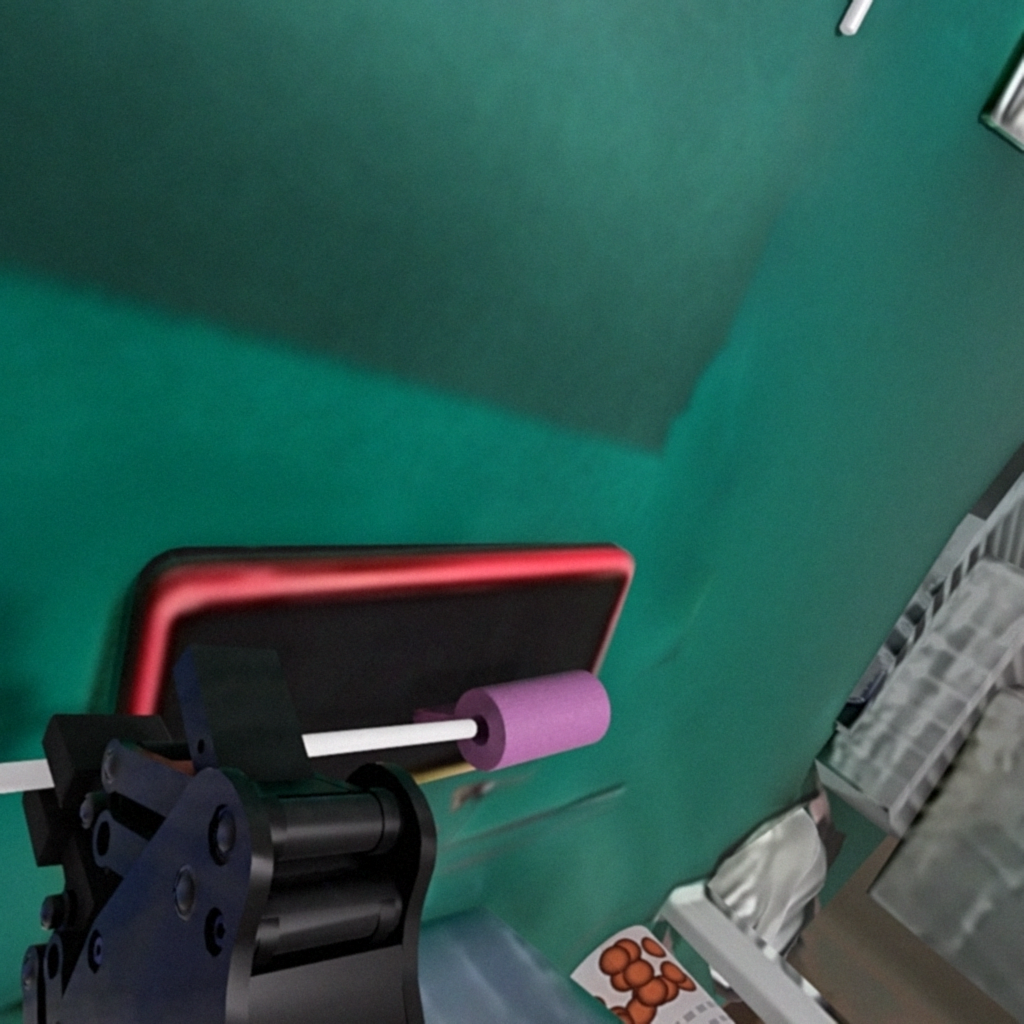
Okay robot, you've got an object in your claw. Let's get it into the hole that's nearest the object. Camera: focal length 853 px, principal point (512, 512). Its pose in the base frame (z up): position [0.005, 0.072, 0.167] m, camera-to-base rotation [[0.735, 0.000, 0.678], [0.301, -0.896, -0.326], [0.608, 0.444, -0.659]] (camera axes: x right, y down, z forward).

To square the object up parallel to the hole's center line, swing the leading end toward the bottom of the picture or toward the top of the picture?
Up
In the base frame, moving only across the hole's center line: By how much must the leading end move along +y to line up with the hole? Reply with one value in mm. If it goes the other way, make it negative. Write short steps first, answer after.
Move toward the bottom of the picture ≈ 0.9 mm, along [0.00, -0.71, 0.70]
Move to the far side ≈ -0.3 mm, along [0.00, -0.70, -0.71]
y: 0.9 × -0.71 + -0.3 × -0.7 = -0.4 mm
Answer: -0.4
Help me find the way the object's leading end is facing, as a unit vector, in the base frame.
[0.98, -0.17, -0.07]
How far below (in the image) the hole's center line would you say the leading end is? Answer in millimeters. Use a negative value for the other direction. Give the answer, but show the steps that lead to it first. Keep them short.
Leading end at (471, 728), hole at (479, 730)
Gap along the axis ≈ 2.2 mm
Pushed straight in, it lands at (477, 726)
Its miss has a component of 3.5 px toward the top of the picture
Scale that way ≈ 3.79 px/mm
Offset = 3.5 / 3.79 = 0.9 mm
Answer: -0.9
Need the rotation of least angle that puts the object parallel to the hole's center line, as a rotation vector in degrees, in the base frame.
[0, -4, 10]
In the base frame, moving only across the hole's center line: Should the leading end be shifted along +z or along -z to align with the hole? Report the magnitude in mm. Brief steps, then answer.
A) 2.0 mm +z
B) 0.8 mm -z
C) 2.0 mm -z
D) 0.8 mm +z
Move toward the bottom of the picture ≈ 0.9 mm, along [0.00, -0.71, 0.70]
Move to the far side ≈ -0.3 mm, along [0.00, -0.70, -0.71]
z: 0.9 × 0.7 + -0.3 × -0.71 = 0.8 mm
Answer: D
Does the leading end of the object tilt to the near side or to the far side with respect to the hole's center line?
Far side
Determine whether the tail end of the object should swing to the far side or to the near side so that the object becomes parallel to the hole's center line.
Far side
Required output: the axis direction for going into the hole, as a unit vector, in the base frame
[1.00, 0.00, 0.00]
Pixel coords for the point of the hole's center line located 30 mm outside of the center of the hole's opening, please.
(386, 751)
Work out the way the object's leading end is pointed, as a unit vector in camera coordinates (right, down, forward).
[0.63, 0.12, 0.77]
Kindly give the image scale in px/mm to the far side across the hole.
2.3
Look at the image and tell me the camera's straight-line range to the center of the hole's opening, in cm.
23.9 cm
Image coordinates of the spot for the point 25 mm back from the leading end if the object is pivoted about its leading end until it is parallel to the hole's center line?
(394, 745)
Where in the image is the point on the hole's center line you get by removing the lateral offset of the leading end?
(472, 731)
